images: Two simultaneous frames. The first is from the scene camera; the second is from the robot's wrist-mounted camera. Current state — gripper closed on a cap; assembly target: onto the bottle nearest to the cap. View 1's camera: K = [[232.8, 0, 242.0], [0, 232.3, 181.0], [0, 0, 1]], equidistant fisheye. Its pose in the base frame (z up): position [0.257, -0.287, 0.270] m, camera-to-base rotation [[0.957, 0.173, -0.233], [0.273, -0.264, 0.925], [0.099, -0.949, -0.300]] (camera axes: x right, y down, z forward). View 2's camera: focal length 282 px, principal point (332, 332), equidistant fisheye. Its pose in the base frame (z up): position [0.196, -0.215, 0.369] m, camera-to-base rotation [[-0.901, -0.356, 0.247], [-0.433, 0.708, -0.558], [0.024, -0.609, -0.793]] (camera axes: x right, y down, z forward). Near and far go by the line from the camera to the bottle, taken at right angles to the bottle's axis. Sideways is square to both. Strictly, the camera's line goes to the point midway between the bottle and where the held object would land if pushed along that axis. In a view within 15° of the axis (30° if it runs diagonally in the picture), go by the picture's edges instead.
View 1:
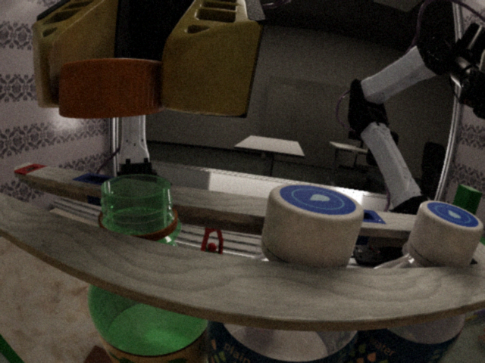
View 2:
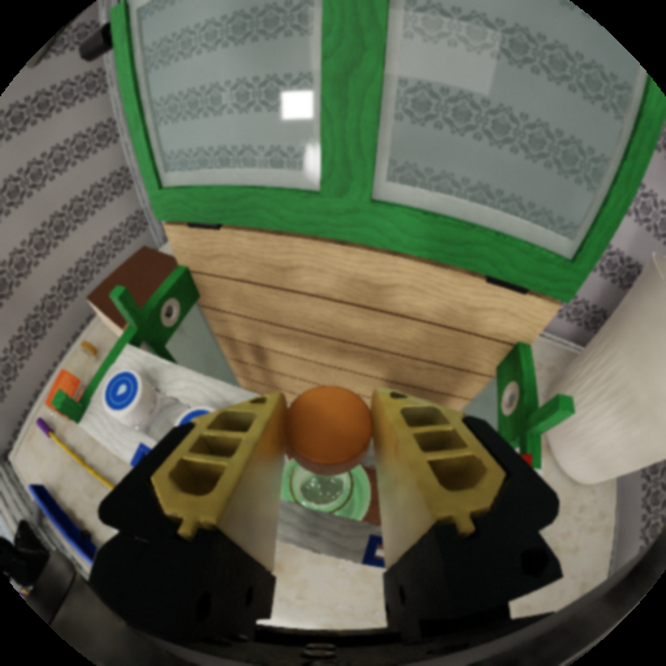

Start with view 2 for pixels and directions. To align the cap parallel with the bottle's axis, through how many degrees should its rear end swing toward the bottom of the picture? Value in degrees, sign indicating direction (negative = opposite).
7
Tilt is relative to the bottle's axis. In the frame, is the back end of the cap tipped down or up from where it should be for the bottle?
up
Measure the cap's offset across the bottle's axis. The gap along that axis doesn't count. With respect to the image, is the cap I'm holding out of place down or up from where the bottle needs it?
up
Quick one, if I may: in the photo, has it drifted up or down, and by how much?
Up, 13 mm
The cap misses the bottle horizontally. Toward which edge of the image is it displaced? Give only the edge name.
right
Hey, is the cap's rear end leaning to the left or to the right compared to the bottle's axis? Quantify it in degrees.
1° left
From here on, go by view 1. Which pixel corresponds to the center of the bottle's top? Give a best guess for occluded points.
(135, 184)
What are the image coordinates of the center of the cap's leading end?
(112, 108)
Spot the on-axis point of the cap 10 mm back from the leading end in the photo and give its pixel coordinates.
(113, 72)
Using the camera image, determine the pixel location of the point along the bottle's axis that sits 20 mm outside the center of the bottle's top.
(135, 125)
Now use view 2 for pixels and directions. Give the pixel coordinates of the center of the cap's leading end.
(328, 436)
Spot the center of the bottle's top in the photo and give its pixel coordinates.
(320, 480)
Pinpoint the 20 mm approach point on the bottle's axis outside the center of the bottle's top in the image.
(319, 473)
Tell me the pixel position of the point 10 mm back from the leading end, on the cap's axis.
(328, 424)
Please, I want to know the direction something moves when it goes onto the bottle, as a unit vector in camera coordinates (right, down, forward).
[-0.02, 0.61, 0.79]
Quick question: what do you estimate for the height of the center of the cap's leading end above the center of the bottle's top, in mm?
26
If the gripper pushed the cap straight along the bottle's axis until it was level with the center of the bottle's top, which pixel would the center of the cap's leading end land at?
(328, 452)
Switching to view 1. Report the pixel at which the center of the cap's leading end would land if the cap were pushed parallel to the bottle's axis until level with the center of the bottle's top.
(115, 198)
